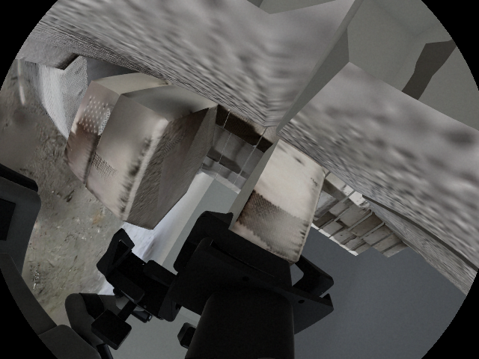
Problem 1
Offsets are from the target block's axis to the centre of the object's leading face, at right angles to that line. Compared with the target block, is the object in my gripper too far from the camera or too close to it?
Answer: It's too far from the camera.
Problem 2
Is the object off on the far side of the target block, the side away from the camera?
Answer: Yes
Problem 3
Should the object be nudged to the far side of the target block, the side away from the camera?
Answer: No
